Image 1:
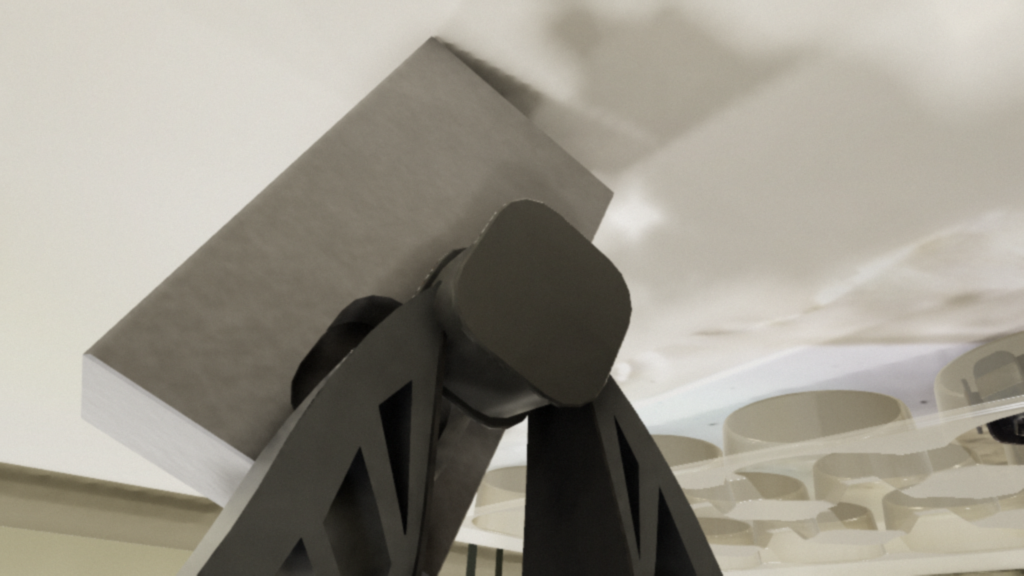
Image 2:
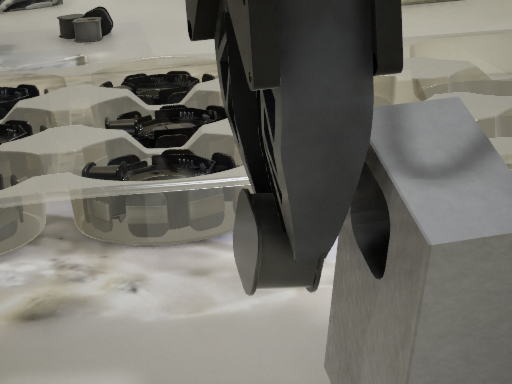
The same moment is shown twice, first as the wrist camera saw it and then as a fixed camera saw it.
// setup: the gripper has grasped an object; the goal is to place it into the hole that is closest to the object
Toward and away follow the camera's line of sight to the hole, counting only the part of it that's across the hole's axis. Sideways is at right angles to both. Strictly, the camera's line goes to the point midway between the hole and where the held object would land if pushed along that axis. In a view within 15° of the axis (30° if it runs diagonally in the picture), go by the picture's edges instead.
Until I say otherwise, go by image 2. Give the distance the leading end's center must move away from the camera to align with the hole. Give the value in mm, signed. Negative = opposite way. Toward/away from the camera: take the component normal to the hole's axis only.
-10.6
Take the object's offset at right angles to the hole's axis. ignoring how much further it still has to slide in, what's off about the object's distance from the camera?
it's too far
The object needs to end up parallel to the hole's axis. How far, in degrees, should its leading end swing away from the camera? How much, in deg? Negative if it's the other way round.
-1
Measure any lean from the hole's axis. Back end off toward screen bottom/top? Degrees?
Toward screen top, 6°
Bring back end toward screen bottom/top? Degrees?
Toward screen bottom, 6°
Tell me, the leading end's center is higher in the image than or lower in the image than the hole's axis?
Lower
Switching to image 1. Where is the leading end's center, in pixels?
(480, 337)
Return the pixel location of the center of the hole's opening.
(393, 387)
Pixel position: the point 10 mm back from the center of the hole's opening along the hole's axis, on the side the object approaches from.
(417, 368)
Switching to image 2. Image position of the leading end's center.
(314, 238)
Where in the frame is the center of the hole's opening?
(369, 219)
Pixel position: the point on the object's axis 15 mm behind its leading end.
(264, 241)
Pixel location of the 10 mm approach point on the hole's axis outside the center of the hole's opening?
(336, 224)
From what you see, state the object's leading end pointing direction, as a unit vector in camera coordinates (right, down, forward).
[0.97, -0.04, 0.25]
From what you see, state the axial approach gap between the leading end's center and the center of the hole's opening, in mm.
14.2
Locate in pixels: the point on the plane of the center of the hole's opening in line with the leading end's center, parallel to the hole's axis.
(359, 232)
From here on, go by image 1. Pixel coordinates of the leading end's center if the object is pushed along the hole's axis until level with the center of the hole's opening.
(443, 365)
